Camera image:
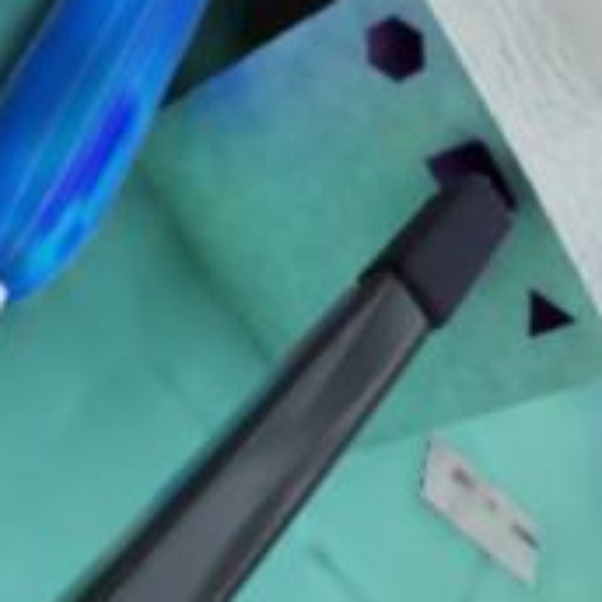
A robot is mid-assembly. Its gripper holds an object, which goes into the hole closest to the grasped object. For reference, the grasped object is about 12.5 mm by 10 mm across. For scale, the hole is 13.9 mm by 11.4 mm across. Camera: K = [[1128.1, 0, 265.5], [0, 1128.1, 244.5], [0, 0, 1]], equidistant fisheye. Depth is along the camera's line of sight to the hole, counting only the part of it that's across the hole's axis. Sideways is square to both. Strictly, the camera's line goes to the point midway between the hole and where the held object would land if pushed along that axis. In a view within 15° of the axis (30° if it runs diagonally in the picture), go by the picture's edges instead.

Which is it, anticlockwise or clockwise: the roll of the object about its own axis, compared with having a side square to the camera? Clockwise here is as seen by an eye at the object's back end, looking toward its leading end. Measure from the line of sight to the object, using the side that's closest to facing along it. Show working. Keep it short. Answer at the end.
Across its leading end, its midline runs from (459, 179) to (497, 234)
Square to the camera, that would run from (451, 186) to (504, 228)
So it's rolled about 19° clockwise
Final answer: Clockwise

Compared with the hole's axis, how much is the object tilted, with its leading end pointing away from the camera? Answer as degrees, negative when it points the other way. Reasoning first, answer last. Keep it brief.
If it were straight, the object would be seen about 31° from end-on
It's seen about 28° from end-on
Its back end leans 31 - 28 = 3° nearer to the camera, so its leading end points further from the camera
Final answer: 3

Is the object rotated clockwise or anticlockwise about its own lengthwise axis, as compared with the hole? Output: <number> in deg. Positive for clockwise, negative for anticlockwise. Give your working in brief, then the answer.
Across its leading end, its midline runs from (459, 179) to (497, 234)
Matched to the hole, that would run from (461, 178) to (494, 236)
So it's rolled about 5° anticlockwise
Final answer: -5

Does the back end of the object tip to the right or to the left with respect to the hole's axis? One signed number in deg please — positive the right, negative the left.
2

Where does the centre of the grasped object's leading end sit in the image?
(478, 207)

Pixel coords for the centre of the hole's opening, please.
(473, 184)

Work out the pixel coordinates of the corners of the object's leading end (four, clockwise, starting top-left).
(437, 192), (481, 165), (519, 222), (474, 247)

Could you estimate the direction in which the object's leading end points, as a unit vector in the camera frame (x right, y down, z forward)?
[0.46, -0.40, 0.80]

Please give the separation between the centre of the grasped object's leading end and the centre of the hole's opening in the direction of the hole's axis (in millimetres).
5.8 mm

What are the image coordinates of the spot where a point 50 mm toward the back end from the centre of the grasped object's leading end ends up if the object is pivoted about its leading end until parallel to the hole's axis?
(347, 350)

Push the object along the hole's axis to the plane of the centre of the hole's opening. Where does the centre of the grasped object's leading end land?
(489, 194)
